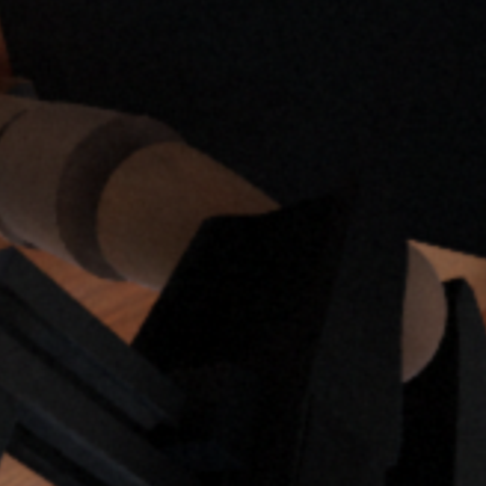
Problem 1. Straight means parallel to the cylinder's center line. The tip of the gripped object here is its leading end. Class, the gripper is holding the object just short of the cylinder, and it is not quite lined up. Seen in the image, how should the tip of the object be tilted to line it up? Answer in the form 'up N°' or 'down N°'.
down 4°
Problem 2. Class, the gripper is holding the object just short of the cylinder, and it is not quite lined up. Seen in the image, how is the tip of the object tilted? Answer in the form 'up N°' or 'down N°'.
up 4°
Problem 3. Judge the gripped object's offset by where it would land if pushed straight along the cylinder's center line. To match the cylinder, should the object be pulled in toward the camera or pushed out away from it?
Pulled in
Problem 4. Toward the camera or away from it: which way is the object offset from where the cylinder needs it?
Away
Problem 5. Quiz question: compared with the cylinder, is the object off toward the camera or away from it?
Away from it
